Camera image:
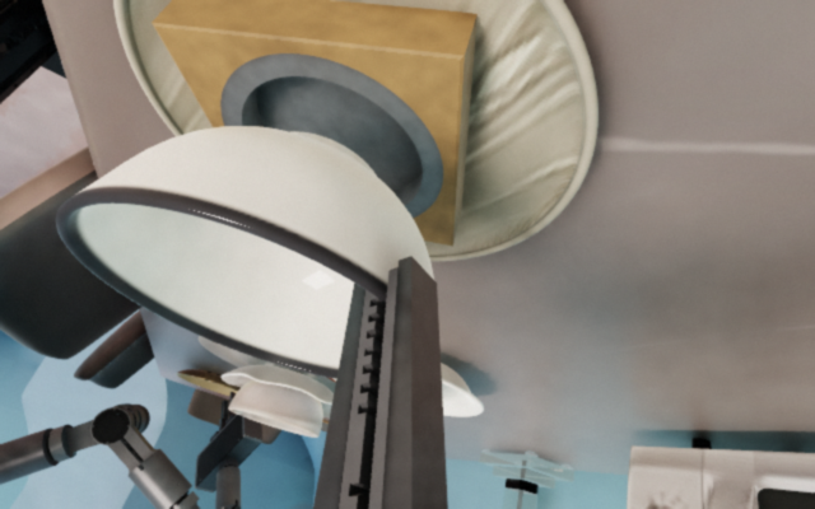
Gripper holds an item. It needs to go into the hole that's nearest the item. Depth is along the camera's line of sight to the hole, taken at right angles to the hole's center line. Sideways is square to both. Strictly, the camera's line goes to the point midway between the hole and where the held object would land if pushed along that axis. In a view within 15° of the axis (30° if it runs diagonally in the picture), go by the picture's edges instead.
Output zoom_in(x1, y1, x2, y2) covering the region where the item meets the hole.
zoom_in(40, 0, 540, 500)
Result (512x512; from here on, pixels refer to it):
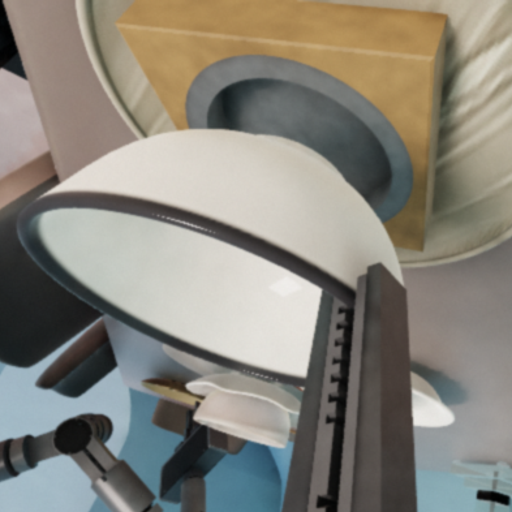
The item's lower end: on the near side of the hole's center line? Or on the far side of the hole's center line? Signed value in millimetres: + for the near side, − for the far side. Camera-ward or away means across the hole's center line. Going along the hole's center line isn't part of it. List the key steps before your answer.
Leading end at [290, 183], hole at [299, 161]
Gap along the axis ≈ 21.3 mm
Pushed straight in, it lands at [308, 143]
Its miss has a component of 20.0 px to the near side
Scale that way ≈ 1.53 px/mm
Offset = 20.0 / 1.53 = 13.1 mm
Answer: 13.1
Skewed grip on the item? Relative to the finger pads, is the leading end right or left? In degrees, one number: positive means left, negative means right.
-14
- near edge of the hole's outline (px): [329, 96]
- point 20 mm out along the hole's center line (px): [282, 197]
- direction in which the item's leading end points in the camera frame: [0.25, -0.83, 0.50]
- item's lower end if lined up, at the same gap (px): [281, 199]
